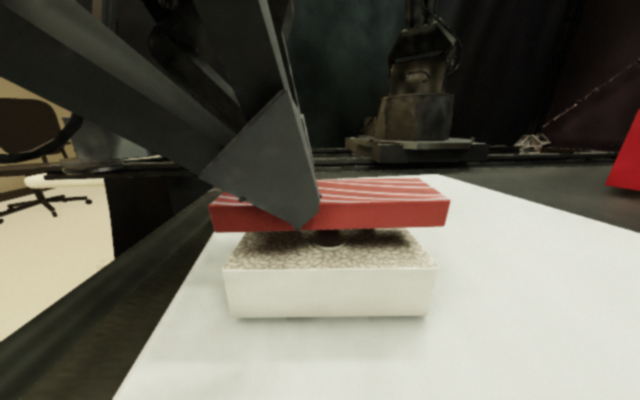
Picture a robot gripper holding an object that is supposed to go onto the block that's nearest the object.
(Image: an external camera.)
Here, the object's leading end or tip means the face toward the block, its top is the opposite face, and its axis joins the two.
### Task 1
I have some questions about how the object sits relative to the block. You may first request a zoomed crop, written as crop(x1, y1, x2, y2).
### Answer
crop(150, 0, 520, 370)
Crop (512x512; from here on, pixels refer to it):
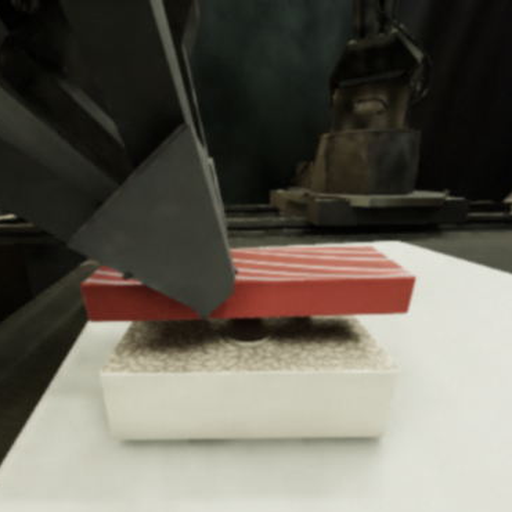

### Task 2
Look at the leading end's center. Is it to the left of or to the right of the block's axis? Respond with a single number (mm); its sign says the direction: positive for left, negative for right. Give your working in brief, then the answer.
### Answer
Leading end at (247, 295), block at (247, 328)
Gap along the axis ≈ 10.3 mm
Pushed straight on, it lands at (247, 328)
Its miss has a component of 0.1 px left
Scale that way ≈ 3.5 px/mm
Offset = 0.1 / 3.5 = 0.0 mm
Final answer: 0.0

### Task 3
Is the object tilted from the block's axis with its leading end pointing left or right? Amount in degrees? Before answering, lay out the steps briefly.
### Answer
Leading end at (247, 295)
10 mm back along its center line: (247, 260)
If it were straight, that would be at (247, 260)
The difference has a component of 0.5 px left
At about 3.83 px/mm, that's 0.5 / 3.83 = 0.1 mm
Its top leans asin(0.1 / 10) = 1° that way, so its leading end points right
Final answer: 1 degree right

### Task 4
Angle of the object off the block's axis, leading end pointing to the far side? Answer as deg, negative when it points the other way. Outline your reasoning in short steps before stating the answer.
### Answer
If it were straight, the object would be seen about 67° from end-on
It's seen about 63° from end-on
Its top leans 67 - 63 = 4° to the near side, so its leading end points to the far side
Final answer: 4
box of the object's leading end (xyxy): [86, 274, 412, 324]
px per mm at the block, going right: 3.5
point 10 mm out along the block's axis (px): (247, 296)
